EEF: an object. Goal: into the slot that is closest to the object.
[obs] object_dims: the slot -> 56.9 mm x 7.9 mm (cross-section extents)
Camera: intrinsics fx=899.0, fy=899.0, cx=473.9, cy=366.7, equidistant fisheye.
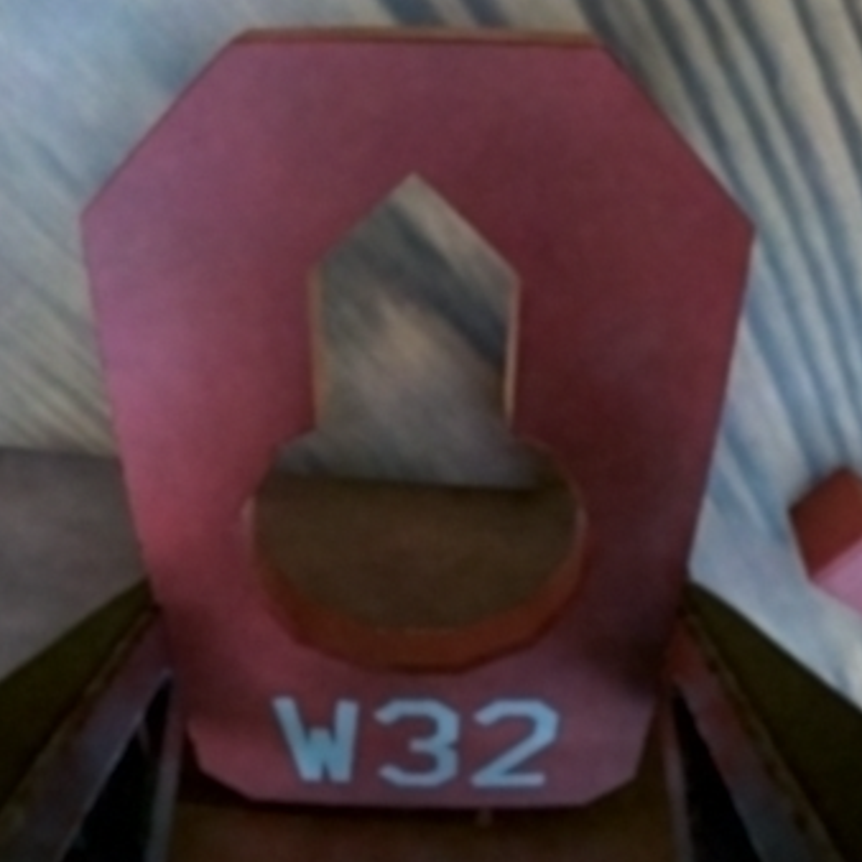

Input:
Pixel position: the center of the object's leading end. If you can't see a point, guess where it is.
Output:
(418, 785)
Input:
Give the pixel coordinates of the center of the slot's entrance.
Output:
(283, 789)
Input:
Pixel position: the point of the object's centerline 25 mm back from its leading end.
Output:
(416, 665)
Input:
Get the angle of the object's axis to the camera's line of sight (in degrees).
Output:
34 deg
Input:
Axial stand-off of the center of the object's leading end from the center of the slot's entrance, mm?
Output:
3.6 mm
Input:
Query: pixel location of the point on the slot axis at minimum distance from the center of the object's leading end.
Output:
(282, 777)
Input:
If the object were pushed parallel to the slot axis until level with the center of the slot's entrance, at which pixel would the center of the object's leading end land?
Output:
(416, 796)
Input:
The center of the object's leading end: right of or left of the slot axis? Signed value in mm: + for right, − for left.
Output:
18.3
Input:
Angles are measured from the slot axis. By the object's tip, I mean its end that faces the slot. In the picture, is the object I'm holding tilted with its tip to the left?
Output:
No
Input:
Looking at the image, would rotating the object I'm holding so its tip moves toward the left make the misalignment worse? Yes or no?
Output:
No
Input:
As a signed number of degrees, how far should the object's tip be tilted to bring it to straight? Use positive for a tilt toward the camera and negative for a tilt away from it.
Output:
-8°
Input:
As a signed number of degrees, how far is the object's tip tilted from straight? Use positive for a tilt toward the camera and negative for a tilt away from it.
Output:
+8°
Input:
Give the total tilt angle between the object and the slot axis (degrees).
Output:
9 deg
